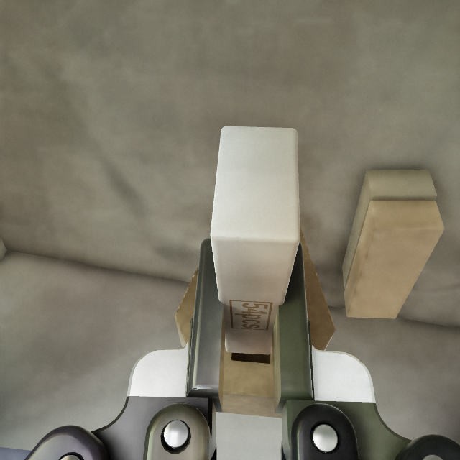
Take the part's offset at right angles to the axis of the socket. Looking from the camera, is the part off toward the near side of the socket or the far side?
Near side

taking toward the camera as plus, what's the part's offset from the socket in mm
+3.4 mm

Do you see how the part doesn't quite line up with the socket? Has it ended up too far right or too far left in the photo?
It's ended up too far left.

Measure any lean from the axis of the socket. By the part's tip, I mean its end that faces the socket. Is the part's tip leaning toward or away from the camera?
It's leaning away from the camera.

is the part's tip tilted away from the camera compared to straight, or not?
yes

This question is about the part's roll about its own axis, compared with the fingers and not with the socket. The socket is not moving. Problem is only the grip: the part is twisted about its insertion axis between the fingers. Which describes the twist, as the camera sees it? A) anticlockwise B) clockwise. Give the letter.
B
